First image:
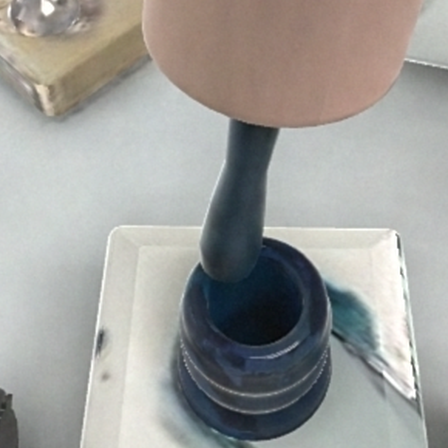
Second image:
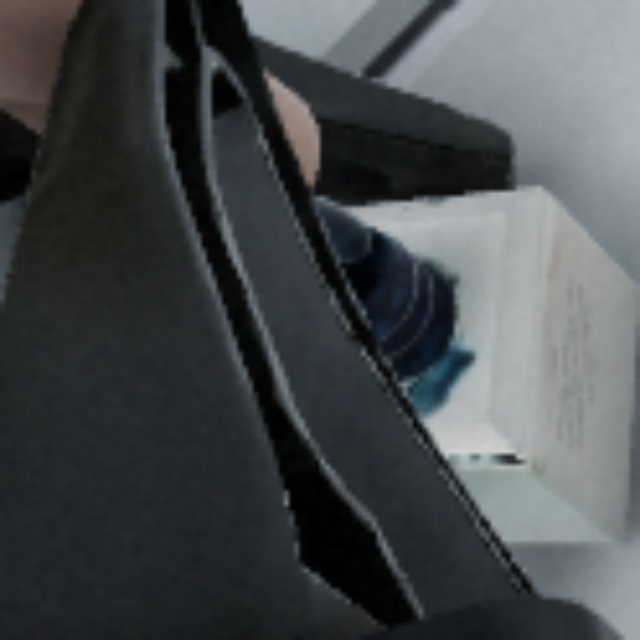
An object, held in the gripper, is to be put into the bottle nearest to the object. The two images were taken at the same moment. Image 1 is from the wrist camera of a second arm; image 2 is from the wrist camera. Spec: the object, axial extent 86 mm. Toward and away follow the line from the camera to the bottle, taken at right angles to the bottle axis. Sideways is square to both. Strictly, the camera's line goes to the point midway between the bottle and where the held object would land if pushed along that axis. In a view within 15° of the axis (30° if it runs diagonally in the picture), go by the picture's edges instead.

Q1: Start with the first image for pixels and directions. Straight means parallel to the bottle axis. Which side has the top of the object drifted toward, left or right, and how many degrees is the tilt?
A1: Right, 7°
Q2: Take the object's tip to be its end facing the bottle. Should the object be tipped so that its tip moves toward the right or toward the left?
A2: Its tip should move toward the right.
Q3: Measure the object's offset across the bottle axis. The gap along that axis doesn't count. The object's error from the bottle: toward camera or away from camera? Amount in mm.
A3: Away from camera, 1.9 mm.
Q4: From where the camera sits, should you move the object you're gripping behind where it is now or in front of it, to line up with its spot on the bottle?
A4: In front
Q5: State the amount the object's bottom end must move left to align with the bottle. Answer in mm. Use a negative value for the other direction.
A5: -2.3
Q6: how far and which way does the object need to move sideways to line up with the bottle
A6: 2.3 mm right
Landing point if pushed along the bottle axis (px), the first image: (226, 272)
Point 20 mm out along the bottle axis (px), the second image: (238, 187)
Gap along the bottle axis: 1.1 mm
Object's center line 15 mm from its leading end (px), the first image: (251, 141)
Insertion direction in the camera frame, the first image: [0.01, 0.68, 0.73]
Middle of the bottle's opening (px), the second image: (341, 273)
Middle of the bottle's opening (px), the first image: (255, 295)
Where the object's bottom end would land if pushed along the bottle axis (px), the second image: (360, 249)
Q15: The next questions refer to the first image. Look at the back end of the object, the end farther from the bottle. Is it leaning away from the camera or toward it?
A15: Away
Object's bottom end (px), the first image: (226, 265)
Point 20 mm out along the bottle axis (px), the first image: (257, 143)
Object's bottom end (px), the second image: (355, 245)
